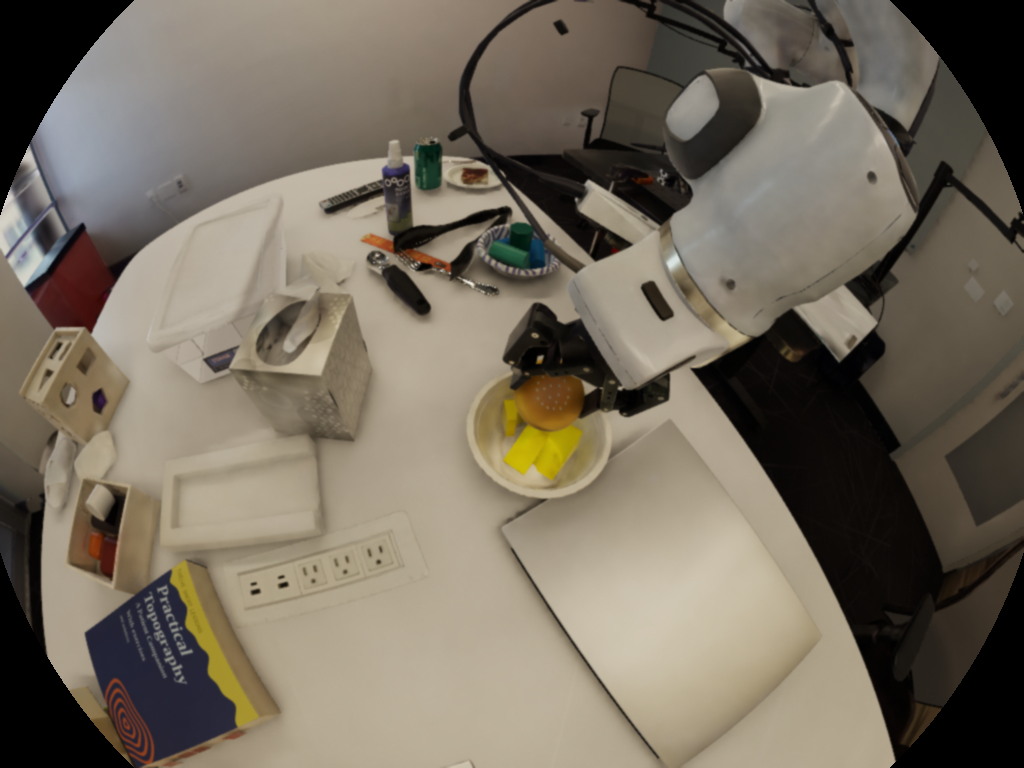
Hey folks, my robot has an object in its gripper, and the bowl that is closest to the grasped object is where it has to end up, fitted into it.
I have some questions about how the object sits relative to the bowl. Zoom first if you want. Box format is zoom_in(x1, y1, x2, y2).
zoom_in(380, 320, 680, 620)
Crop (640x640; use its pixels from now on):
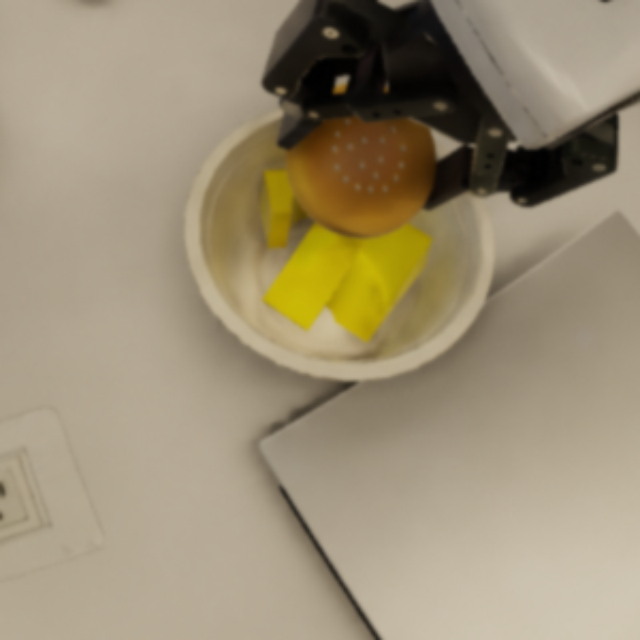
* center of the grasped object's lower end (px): [360, 160]
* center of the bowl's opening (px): [343, 227]
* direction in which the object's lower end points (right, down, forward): [-0.21, 0.15, 0.97]
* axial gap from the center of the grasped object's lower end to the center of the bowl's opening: 27.3 mm
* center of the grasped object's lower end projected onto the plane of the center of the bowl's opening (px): [349, 190]
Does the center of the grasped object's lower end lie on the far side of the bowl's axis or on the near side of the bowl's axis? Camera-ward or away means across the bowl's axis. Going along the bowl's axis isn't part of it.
far side
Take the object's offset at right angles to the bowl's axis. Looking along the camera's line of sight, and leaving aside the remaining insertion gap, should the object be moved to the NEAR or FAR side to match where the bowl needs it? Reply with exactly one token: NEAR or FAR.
NEAR
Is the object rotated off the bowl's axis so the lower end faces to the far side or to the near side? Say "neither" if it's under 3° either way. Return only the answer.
far side
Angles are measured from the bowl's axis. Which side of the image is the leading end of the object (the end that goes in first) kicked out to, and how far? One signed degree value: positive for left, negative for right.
15°
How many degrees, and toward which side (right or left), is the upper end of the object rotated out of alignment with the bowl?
15° to the right
